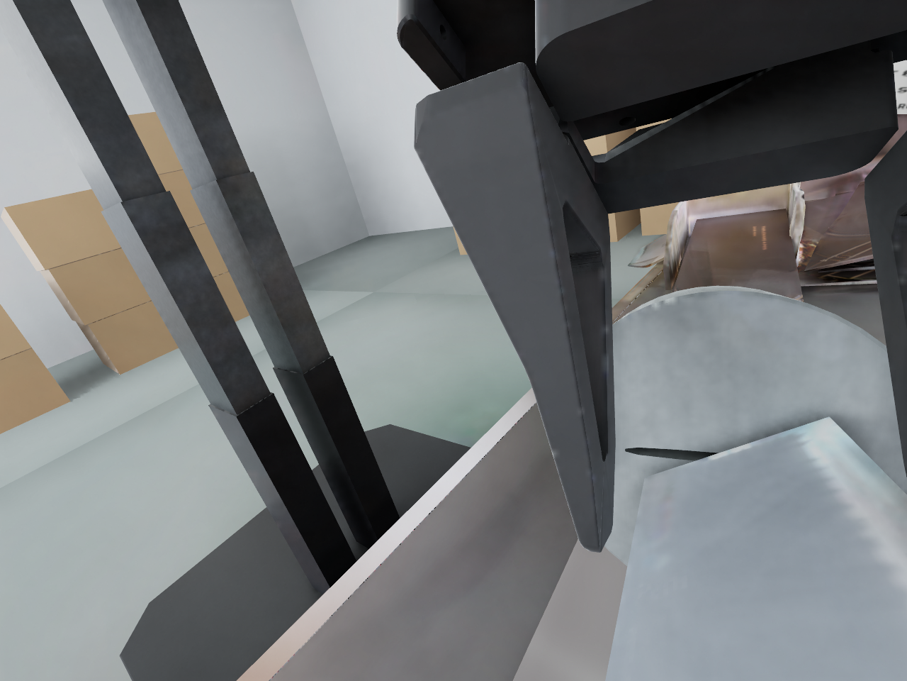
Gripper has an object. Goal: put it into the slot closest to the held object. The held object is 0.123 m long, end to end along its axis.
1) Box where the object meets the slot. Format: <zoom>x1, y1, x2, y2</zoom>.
<zoom>477, 251, 907, 681</zoom>
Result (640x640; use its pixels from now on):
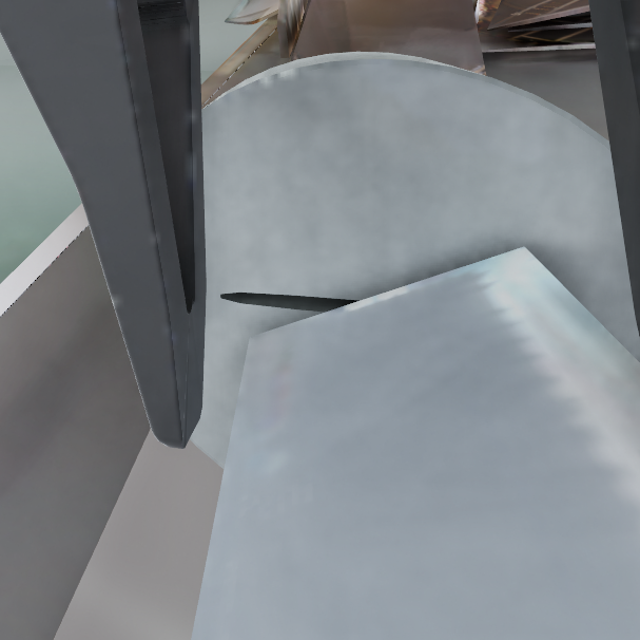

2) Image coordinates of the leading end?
[374, 297]

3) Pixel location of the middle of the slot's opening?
[356, 307]

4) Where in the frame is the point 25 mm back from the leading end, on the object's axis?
[389, 357]

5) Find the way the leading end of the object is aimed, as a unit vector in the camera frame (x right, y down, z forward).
[0.46, -0.14, 0.87]

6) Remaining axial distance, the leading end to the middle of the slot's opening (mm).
3 mm

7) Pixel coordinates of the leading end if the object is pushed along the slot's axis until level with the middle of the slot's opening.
[373, 291]

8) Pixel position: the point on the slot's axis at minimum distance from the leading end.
[357, 313]

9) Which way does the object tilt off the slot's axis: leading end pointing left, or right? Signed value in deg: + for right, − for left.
-1

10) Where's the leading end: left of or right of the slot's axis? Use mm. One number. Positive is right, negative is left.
3

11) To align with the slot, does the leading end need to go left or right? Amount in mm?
3 mm left

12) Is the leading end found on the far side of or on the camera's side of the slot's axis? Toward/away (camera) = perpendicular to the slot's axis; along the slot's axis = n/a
camera's side

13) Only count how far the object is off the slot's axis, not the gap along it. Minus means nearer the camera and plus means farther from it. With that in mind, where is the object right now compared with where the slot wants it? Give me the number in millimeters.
-3 mm
